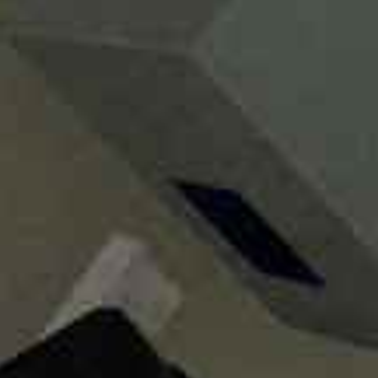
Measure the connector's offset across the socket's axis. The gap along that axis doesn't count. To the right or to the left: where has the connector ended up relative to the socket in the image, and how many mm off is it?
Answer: To the left, 5 mm

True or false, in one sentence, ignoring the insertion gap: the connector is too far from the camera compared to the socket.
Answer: True, it is too far from the camera.
